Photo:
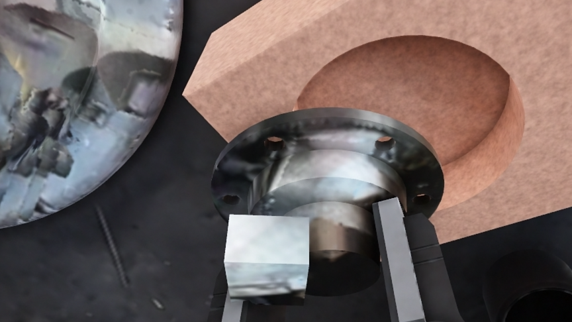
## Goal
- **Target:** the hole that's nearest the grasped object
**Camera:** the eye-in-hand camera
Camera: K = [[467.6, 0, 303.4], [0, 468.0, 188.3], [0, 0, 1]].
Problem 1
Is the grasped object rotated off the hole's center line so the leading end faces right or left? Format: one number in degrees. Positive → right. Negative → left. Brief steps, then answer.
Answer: Leading end at (326, 188)
30 mm back along its center line: (328, 276)
If it were straight, that would be at (318, 269)
The difference has a component of 9.2 px right
At about 3.7 px/mm, that's 9.2 / 3.7 = 2.5 mm
Its tail end leans asin(2.5 / 30) = 5° that way, so its leading end points left
Final answer: -5
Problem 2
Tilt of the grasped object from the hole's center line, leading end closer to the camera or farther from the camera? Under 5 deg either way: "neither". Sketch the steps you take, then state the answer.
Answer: If it were straight, the grasped object would be seen about 46° from end-on
It's seen about 53° from end-on
Its tail end leans 53 - 46 = 7° farther from the camera, so its leading end points closer to the camera
Final answer: Closer
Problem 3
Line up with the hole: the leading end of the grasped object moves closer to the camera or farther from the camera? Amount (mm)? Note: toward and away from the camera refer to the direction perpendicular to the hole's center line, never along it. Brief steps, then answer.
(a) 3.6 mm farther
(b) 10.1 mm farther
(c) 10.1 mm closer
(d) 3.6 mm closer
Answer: Leading end at (326, 188), hole at (402, 141)
Gap along the axis ≈ 18.7 mm
Pushed straight in, it lands at (329, 149)
Its miss has a component of 8.2 px farther from the camera
Scale that way ≈ 2.3 px/mm
Offset = 8.2 / 2.3 = 3.6 mm
Final answer: d
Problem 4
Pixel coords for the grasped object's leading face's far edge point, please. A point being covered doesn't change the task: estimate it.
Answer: (330, 245)
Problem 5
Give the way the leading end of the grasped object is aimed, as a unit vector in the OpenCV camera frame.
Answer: [0.00, -0.80, 0.60]
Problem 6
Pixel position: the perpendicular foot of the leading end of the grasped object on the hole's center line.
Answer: (405, 181)
